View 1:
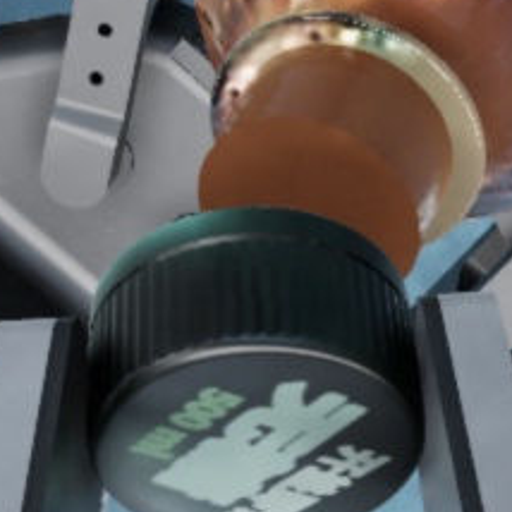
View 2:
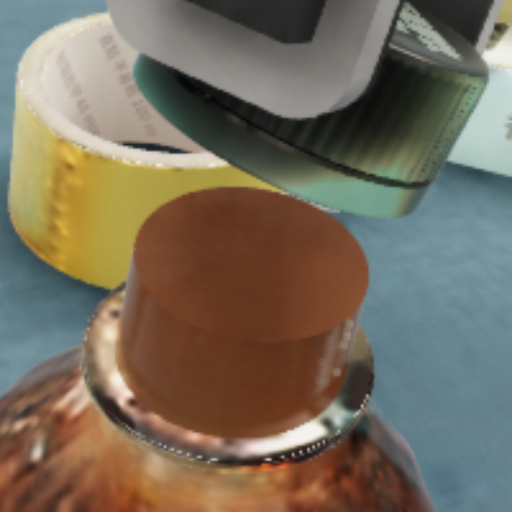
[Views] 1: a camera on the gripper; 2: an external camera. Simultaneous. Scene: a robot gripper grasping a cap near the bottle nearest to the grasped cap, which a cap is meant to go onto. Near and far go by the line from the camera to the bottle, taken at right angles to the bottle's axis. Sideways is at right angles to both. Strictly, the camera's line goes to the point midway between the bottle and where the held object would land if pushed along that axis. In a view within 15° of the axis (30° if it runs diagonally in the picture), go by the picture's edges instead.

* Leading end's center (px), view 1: (252,318)
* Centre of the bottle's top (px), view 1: (306,216)
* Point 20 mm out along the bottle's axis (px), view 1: (237,339)
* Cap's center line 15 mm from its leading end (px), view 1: (255,445)
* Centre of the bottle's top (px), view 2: (254,258)
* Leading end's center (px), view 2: (281,135)
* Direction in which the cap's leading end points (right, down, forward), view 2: [-0.48, 0.83, 0.28]
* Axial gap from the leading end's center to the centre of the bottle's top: 1.65 cm
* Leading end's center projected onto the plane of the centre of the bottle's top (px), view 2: (257,258)
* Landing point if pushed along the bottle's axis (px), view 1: (307,219)
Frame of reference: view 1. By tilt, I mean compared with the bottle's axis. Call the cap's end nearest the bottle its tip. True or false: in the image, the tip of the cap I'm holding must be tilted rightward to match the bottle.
True
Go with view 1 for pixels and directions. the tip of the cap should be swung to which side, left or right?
right
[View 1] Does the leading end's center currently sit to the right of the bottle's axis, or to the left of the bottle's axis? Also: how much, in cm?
Right, 0.03 cm
